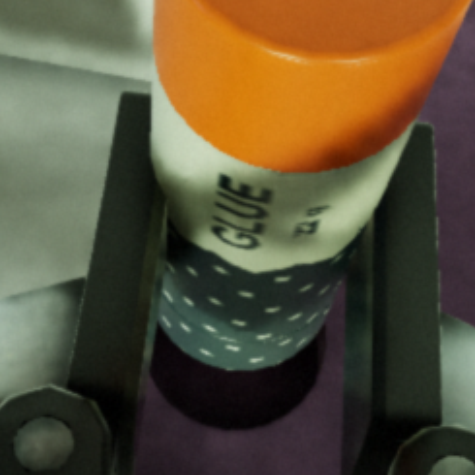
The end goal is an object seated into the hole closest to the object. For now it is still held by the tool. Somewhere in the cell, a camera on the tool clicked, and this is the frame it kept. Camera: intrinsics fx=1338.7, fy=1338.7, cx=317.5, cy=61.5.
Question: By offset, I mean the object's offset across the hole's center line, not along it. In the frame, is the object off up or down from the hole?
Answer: up
